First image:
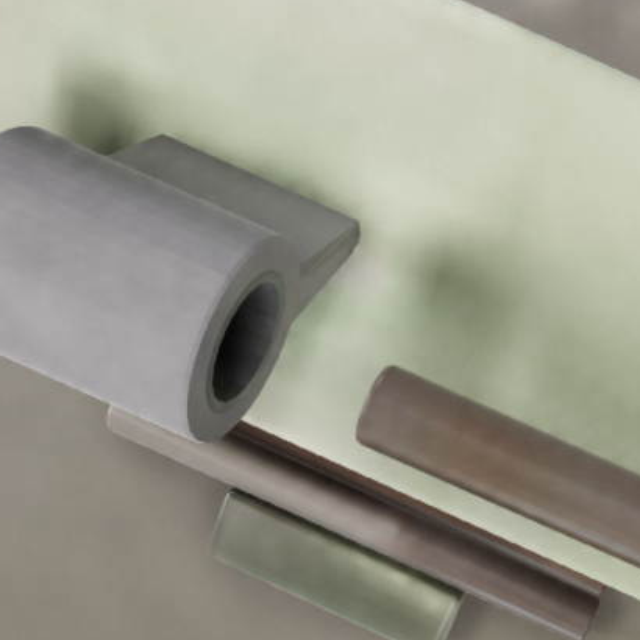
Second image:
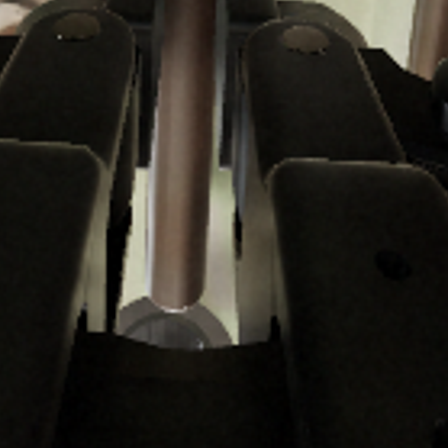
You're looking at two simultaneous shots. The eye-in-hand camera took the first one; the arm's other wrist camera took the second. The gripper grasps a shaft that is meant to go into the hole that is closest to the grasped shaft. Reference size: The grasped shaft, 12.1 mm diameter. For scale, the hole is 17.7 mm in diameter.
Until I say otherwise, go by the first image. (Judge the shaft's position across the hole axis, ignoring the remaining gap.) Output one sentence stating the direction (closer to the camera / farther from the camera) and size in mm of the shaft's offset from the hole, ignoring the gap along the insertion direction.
The shaft is 2.2 mm farther from the camera.

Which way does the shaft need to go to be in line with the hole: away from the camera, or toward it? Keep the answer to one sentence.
It needs to go toward the camera.
